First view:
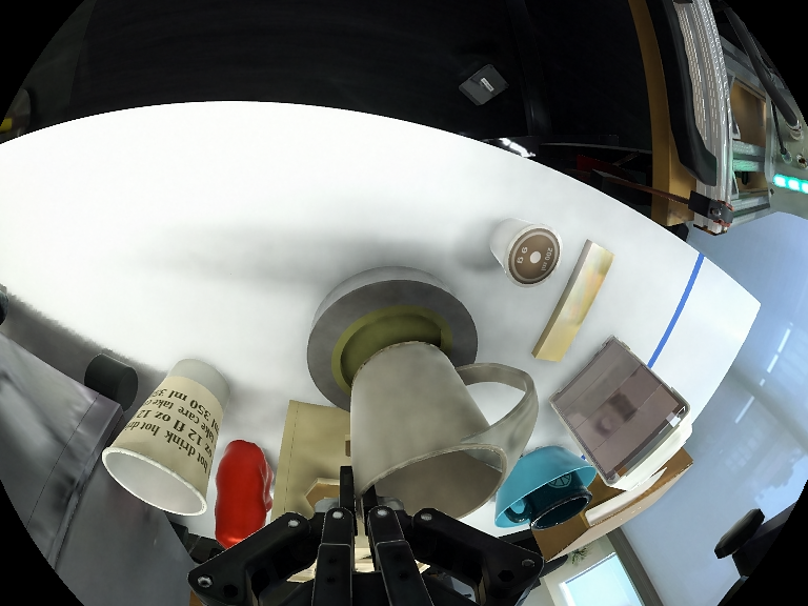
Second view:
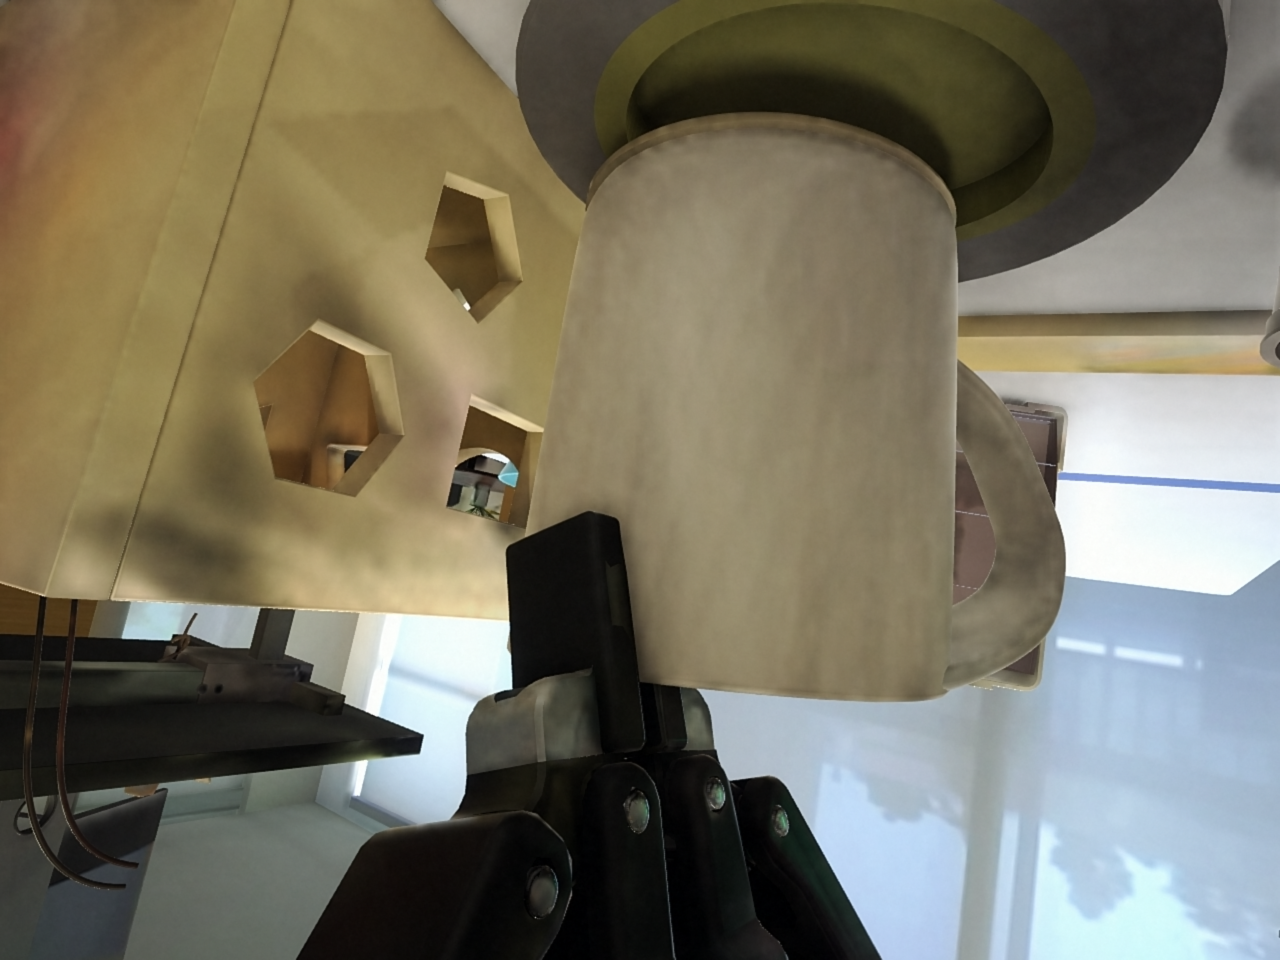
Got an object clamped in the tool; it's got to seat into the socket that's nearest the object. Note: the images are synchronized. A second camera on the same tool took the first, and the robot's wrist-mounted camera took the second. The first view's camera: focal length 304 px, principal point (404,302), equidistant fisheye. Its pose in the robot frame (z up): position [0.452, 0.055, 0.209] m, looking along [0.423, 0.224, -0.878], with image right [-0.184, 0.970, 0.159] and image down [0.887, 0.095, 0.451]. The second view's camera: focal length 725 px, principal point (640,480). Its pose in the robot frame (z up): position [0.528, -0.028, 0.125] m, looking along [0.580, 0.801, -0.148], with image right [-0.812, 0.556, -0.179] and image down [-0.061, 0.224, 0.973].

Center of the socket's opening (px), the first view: (395,361)
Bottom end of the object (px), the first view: (403,385)
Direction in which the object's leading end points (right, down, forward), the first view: [-0.17, -0.39, 0.90]
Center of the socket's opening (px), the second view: (825,157)
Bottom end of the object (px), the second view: (763,226)
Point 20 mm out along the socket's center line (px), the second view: (811,243)
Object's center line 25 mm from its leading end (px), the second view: (753,325)
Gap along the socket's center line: 9.0 mm
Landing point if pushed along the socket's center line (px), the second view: (769,191)
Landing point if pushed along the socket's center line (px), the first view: (401,378)
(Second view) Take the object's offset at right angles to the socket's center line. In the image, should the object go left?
No
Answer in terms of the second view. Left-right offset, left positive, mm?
11.0 mm
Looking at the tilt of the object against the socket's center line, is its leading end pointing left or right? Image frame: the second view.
Left
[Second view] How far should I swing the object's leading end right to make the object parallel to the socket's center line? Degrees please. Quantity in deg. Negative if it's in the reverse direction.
3.3
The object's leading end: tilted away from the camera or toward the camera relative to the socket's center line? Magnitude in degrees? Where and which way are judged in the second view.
Away, 1.9 degrees
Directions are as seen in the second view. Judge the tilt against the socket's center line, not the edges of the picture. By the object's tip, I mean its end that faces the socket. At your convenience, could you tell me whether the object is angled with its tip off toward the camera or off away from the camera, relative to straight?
Away
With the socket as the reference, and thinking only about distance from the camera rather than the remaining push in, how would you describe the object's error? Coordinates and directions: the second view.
Further from the camera than the target
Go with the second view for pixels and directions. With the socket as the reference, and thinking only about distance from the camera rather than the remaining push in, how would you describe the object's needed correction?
Closer to the camera
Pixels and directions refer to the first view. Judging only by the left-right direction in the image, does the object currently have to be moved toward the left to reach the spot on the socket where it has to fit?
Yes
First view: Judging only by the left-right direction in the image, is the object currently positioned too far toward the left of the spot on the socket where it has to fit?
No
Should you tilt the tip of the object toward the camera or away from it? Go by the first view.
toward
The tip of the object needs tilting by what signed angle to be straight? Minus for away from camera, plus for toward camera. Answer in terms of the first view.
+3.6°
